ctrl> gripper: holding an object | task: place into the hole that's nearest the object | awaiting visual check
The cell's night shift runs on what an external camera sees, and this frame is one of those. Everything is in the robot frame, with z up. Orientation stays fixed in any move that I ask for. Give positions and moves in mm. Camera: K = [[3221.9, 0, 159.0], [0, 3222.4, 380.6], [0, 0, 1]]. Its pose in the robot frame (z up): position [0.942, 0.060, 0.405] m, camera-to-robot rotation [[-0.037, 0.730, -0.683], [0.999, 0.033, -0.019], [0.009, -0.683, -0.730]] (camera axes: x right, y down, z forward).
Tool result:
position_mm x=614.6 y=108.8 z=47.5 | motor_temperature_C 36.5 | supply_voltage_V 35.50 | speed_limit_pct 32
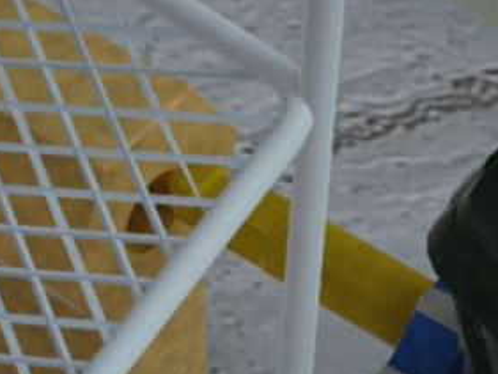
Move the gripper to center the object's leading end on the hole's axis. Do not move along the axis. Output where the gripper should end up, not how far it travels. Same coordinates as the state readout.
x=619.7 y=105.0 z=45.0
